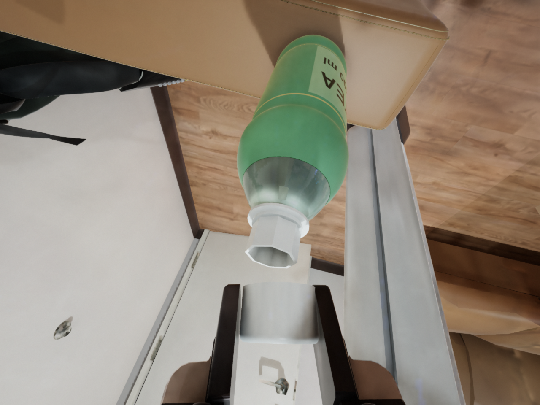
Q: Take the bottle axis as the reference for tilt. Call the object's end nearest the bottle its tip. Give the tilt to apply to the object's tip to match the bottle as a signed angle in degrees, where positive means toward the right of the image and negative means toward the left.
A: +11°
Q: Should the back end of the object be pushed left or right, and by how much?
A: Left, 11°
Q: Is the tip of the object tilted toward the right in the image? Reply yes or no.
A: no
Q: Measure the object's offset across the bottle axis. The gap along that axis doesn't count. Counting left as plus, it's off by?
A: -6.4 mm
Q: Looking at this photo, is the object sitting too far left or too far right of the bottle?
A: It's sitting too far right.
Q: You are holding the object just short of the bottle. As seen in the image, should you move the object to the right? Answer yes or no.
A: No
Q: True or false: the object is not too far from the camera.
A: True
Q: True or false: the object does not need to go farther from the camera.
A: False
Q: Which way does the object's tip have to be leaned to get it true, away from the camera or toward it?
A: Away
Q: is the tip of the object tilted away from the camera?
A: no
